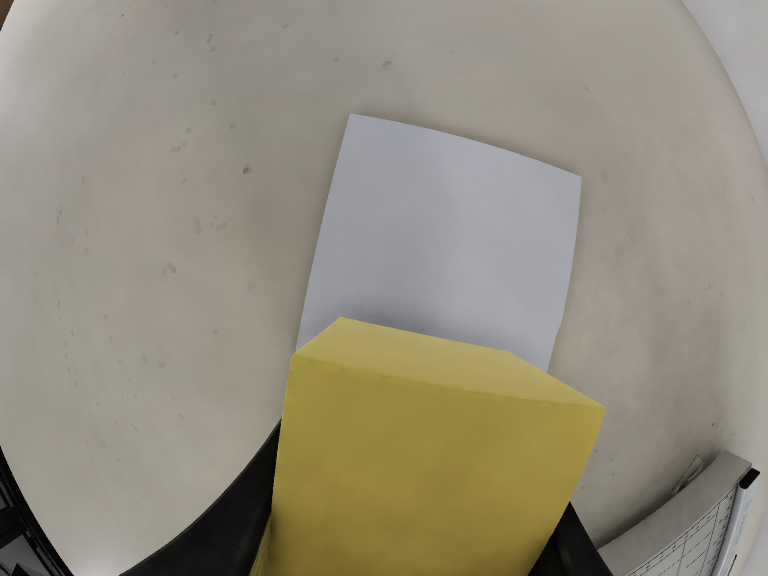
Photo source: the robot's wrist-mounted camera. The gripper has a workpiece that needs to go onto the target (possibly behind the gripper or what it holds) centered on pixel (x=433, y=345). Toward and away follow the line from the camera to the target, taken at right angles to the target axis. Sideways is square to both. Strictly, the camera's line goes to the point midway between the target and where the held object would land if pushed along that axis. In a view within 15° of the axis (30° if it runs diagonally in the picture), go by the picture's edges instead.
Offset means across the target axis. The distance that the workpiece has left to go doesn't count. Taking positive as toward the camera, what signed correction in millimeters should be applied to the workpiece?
+17 mm
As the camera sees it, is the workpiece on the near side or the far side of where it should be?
the far side
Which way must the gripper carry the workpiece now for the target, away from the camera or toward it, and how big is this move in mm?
Toward the camera, 17 mm.
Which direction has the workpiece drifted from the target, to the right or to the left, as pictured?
It has drifted to the left.
